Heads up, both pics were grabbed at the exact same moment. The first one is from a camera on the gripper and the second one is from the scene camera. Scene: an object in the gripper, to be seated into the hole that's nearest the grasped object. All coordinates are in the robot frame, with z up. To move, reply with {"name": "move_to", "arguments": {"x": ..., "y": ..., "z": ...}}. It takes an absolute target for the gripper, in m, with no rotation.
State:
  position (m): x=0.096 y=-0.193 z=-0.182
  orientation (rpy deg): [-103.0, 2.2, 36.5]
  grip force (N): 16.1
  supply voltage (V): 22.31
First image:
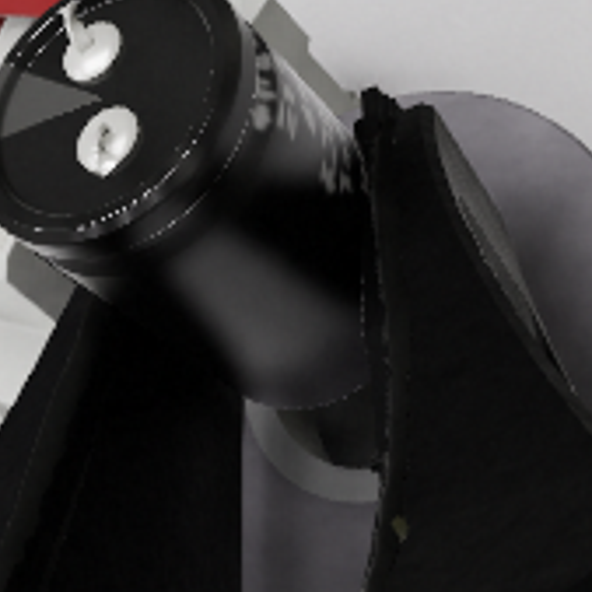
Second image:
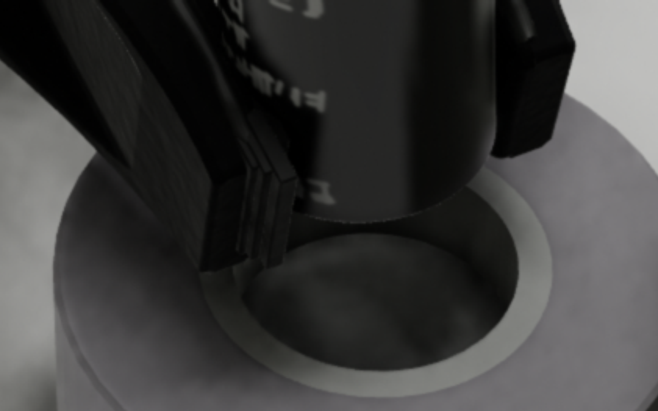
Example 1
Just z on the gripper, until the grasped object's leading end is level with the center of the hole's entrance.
{"name": "move_to", "arguments": {"x": 0.096, "y": -0.193, "z": -0.200}}
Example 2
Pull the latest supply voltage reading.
22.31 V
